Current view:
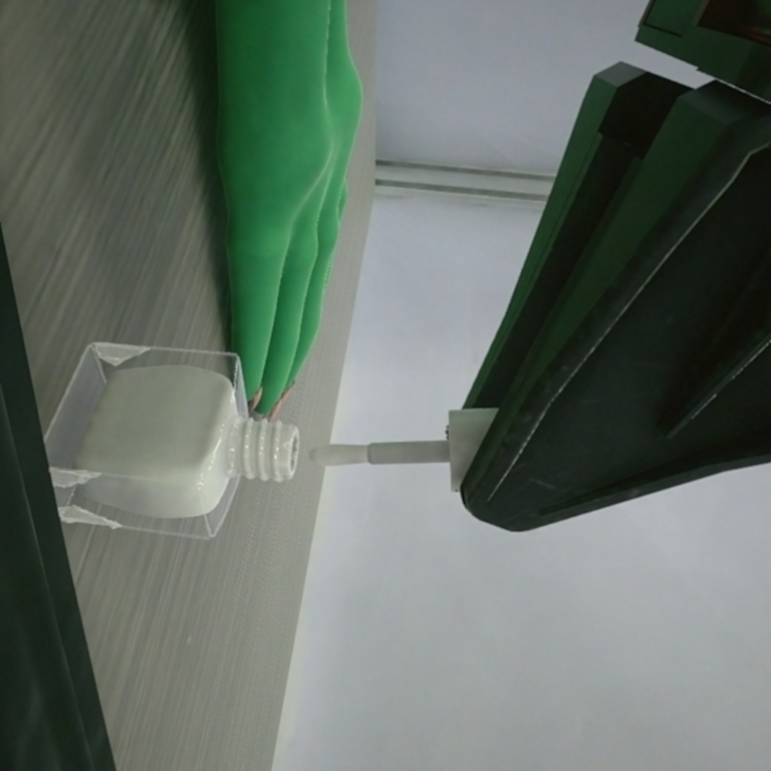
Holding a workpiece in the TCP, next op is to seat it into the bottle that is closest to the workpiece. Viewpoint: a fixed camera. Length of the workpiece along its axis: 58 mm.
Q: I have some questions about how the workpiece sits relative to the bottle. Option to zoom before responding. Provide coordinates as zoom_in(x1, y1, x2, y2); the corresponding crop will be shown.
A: zoom_in(170, 340, 420, 590)
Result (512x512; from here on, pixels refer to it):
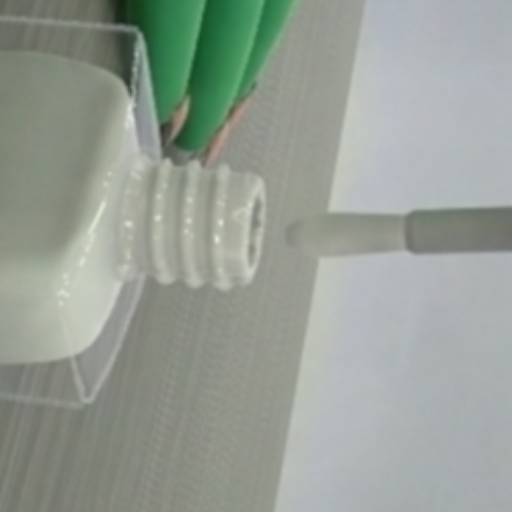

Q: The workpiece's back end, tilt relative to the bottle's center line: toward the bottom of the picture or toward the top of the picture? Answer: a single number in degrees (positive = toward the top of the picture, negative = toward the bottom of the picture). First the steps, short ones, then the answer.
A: Leading end at [286, 236]
10 mm back along its center line: [392, 233]
If it were straight, that would be at [391, 247]
The difference has a component of 14.6 px toward the top of the picture
At about 10.65 px/mm, that's 14.6 / 10.65 = 1.4 mm
Its back end leans asin(1.4 / 10) = 8° that way, so its leading end points toward the bottom of the picture
Answer: +8

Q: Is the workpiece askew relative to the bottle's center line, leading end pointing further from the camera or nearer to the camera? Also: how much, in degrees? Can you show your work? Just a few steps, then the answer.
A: If it were straight, the workpiece would be seen about 82° from end-on
It's seen about 81° from end-on
Its back end leans 82 - 81 = 1° nearer to the camera, so its leading end points further from the camera
Answer: Further, 1 degree
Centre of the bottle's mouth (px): [255, 230]
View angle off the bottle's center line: 81 degrees
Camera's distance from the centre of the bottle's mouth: 16.3 cm
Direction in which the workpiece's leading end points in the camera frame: [-1.00, 0.04, 0.07]
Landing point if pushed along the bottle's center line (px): [256, 233]
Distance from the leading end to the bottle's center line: 0.4 mm
